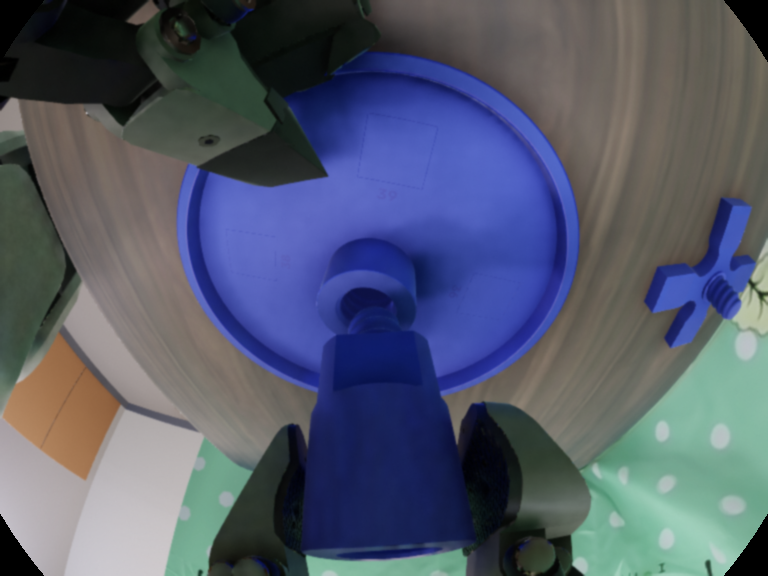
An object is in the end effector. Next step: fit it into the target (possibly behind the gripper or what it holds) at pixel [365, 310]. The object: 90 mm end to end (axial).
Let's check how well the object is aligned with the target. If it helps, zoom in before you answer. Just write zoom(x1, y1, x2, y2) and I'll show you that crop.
zoom(210, 230, 520, 540)
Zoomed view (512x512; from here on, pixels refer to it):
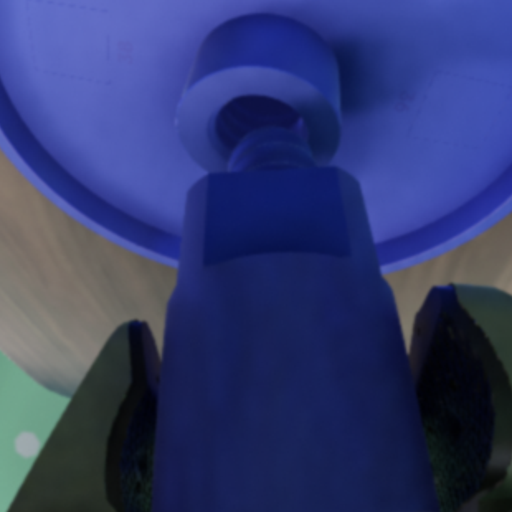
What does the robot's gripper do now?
Tilt the object's back end 6° left and 4° away from the camera, pivoting on its leading end. Shift the object 4.0 mm left and 1.8 mm toward the camera. Then slide it straight in.
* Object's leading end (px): (271, 150)
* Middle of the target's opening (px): (257, 133)
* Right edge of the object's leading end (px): (305, 152)
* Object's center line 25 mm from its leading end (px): (275, 225)
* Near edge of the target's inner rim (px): (262, 94)
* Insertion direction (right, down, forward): [0.05, -0.62, 0.78]
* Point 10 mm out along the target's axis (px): (253, 161)
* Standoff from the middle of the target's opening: 3.8 mm
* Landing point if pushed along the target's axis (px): (272, 140)
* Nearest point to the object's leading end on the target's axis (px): (256, 143)
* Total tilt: 8°
